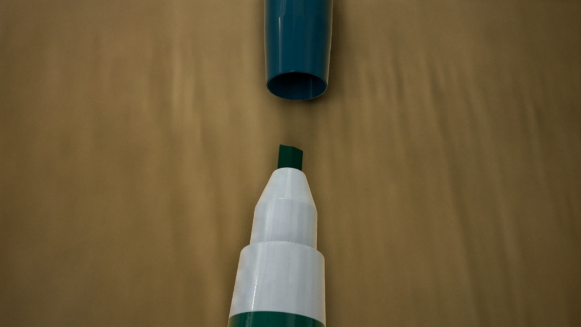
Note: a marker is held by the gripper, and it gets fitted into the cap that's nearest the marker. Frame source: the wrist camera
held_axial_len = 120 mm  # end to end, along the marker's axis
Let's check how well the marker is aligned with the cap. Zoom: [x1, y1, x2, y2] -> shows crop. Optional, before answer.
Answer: [160, 0, 480, 320]
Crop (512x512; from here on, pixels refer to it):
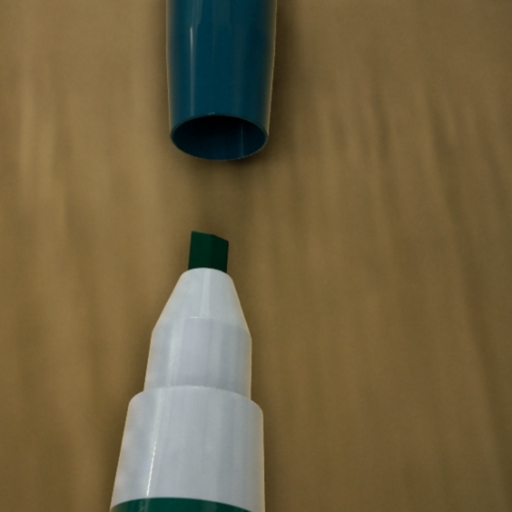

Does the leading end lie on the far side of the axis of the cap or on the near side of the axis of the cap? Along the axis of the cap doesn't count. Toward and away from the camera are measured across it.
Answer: Near side

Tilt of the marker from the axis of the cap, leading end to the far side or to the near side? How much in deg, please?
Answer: Far side, 6.3°

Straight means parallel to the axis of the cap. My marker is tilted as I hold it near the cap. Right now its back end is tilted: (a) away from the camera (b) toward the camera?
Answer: b

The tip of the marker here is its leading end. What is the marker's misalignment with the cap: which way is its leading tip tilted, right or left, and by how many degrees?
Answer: Right, 3.0 degrees

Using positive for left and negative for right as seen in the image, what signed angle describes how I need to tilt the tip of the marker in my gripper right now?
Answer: 3.0°

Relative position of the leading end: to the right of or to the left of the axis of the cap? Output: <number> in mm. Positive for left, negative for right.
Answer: 1

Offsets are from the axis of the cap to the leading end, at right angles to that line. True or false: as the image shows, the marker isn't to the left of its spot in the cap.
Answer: False
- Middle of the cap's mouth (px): [218, 138]
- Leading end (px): [206, 229]
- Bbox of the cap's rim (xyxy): [173, 115, 264, 159]
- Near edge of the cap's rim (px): [219, 115]
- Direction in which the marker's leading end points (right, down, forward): [0.07, -0.88, 0.47]

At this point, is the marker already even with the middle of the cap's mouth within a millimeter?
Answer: No
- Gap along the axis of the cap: 18 mm
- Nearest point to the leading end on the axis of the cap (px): [216, 256]
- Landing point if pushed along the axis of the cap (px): [209, 105]
